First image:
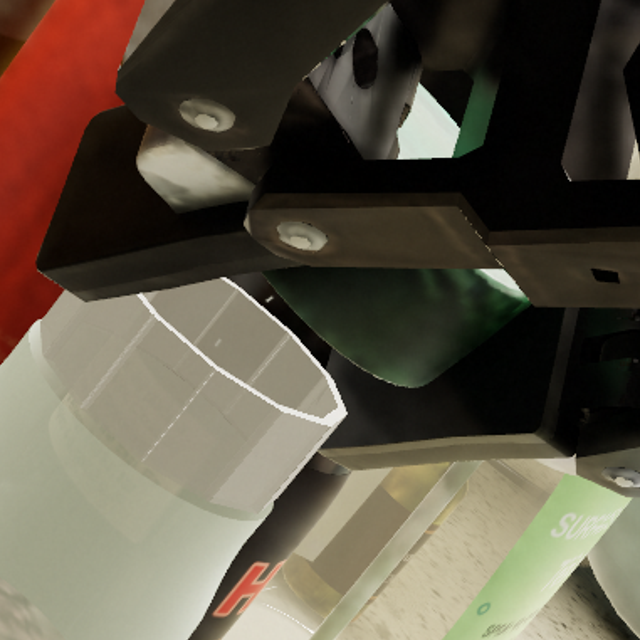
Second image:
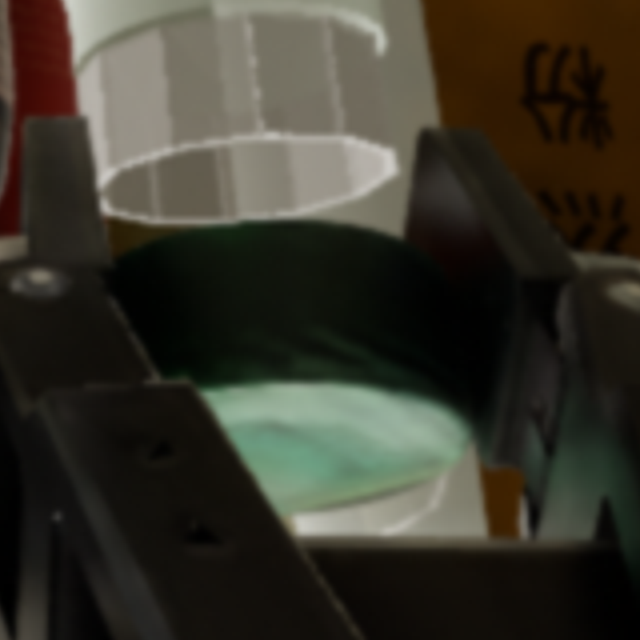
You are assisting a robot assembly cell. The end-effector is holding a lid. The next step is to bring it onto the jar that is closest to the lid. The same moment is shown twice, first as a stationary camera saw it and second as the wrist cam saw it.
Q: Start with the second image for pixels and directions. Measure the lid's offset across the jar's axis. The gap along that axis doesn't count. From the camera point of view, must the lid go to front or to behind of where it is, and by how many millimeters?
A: To behind, 3 mm
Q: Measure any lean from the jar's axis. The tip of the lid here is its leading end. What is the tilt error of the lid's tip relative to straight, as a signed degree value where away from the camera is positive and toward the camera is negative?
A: +14°
